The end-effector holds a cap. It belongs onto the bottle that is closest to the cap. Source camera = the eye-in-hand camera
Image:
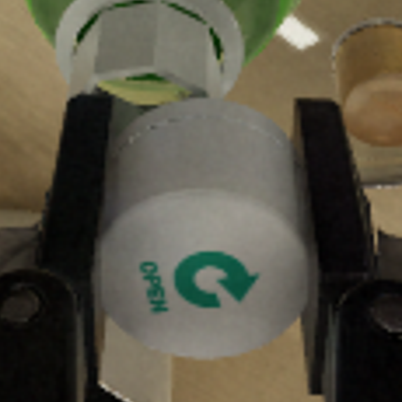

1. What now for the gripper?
Tilt the cap's back end 6.2° away from the camera, pivoting on its leading end. Shift the cap 9.7 mm left and 3.0 mm toward the camera. Then guide it straight on.
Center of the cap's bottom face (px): [203, 178]
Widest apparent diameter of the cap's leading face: 198 px
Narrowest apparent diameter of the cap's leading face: 156 px
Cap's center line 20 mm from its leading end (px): [202, 277]
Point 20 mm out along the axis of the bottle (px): [133, 226]
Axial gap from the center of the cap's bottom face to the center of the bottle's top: 7.3 mm
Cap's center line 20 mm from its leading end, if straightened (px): [201, 288]
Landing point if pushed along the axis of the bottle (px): [203, 144]
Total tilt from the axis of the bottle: 6.2°
